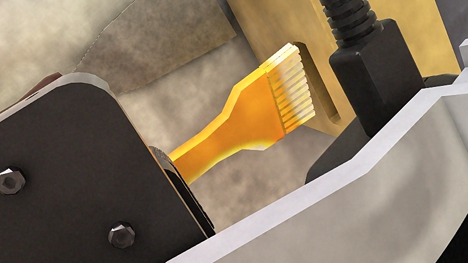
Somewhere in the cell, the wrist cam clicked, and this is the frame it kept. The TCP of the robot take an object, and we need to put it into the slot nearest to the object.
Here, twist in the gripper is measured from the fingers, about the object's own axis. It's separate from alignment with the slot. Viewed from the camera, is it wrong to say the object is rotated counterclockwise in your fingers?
Yes
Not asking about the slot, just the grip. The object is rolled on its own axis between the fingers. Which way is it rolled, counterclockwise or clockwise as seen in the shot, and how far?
Clockwise, 23.0°
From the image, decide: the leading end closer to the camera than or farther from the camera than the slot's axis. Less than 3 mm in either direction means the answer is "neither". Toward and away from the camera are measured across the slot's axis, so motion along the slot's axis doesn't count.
neither
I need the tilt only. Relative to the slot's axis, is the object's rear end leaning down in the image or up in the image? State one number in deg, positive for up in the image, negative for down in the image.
-1.5
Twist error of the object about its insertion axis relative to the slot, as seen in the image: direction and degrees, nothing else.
clockwise 19.7°
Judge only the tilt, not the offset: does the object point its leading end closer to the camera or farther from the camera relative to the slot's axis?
farther
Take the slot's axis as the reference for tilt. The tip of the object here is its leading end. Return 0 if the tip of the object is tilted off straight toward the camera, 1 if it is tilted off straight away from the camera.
1
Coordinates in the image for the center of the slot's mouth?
[318, 84]
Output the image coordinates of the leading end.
[302, 80]
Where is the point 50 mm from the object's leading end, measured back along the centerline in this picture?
[192, 160]
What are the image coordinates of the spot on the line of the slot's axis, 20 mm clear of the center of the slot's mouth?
[274, 115]
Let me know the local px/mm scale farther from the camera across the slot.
1.1
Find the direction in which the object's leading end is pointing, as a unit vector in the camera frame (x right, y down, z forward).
[0.79, -0.56, 0.25]
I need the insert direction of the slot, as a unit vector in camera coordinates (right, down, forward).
[0.81, -0.55, 0.19]
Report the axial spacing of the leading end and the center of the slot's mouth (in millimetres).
3.8 mm
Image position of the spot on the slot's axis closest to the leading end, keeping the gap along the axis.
[310, 90]
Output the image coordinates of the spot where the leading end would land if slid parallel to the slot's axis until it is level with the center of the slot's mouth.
[310, 74]
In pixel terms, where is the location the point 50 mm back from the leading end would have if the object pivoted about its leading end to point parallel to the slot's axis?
[188, 158]
